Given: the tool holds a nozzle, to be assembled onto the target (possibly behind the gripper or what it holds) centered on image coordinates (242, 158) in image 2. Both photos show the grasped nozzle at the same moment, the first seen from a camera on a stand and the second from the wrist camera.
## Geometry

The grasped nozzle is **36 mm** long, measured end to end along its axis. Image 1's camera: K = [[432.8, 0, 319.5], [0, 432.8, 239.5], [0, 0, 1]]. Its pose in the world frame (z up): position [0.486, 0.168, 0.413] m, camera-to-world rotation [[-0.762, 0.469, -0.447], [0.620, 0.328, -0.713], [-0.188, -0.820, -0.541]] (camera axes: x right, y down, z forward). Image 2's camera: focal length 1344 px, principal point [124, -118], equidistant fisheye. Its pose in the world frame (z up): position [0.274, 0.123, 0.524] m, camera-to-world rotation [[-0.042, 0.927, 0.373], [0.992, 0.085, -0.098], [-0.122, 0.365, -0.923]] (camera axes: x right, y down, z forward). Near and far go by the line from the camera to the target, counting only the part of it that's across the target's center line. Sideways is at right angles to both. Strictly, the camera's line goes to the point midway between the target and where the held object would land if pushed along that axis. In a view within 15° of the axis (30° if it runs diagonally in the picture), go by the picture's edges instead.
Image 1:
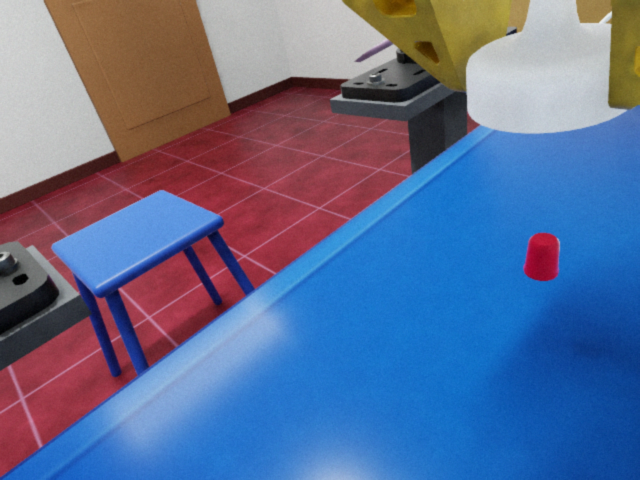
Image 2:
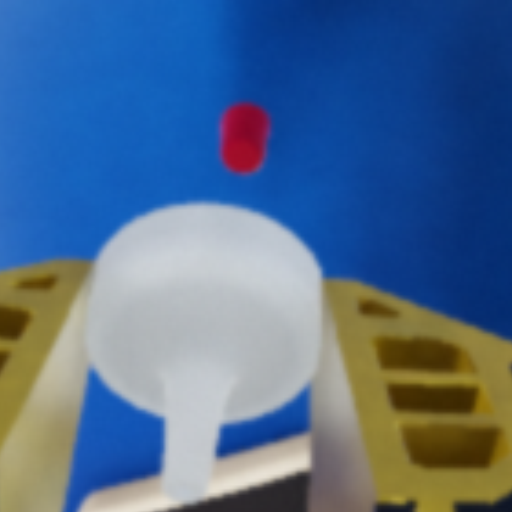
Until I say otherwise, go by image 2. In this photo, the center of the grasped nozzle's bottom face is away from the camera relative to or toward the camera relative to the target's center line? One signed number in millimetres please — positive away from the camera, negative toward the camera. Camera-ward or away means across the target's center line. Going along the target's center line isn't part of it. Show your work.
Image 2: leading end at [208, 292], target at [242, 158]
Image 1: leading end at [545, 100], target at [544, 239]
Let g be the gap along the axis, d the offset away from image 2's camera, and s the offset to the right in image 2
s ≈ -3.1 mm
In image 2 it looks 18.9 mm out along the axis: 0.55 g + 0.84 d + 0.01 s = 18.9
In image 1 it looks 29.9 mm out along the axis: 0.83 g - 0.51 d - 0.24 s = 29.9
Solving: g = 34.9 mm, d = -0.3 mm
=> -0.3
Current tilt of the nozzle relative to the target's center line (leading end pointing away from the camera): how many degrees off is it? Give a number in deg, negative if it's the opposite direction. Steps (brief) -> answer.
If it were straight, the nozzle would be seen about 39° from end-on
It's seen about 43° from end-on
Its back end leans 43 - 39 = 4° away from the camera, so its leading end points toward the camera
=> -4
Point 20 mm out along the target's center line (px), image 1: [552, 167]
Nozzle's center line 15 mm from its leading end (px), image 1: [550, 26]
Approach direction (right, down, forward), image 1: [0.19, 0.82, 0.54]
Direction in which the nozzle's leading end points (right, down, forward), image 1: [0.24, 0.79, 0.57]
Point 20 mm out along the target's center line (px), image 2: [236, 232]
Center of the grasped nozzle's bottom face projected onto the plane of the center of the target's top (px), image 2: [223, 155]
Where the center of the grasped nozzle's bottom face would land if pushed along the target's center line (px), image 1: [533, 234]
